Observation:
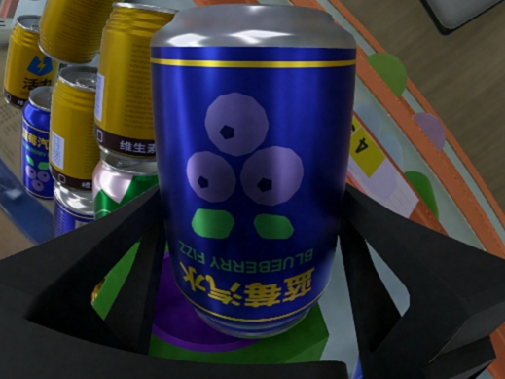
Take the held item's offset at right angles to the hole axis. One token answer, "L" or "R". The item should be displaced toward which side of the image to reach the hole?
L
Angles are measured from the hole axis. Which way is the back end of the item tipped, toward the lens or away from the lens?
Toward the lens
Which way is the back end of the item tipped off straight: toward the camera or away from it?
The back end is tipped toward the camera.
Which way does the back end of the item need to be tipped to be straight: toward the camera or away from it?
The back end needs to be tipped away from the camera.
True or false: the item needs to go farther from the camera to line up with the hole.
True
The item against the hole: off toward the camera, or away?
toward the camera
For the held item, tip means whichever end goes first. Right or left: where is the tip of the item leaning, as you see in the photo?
right
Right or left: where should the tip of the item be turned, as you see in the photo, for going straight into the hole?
left
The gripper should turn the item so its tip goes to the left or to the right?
So the tip goes to the left.
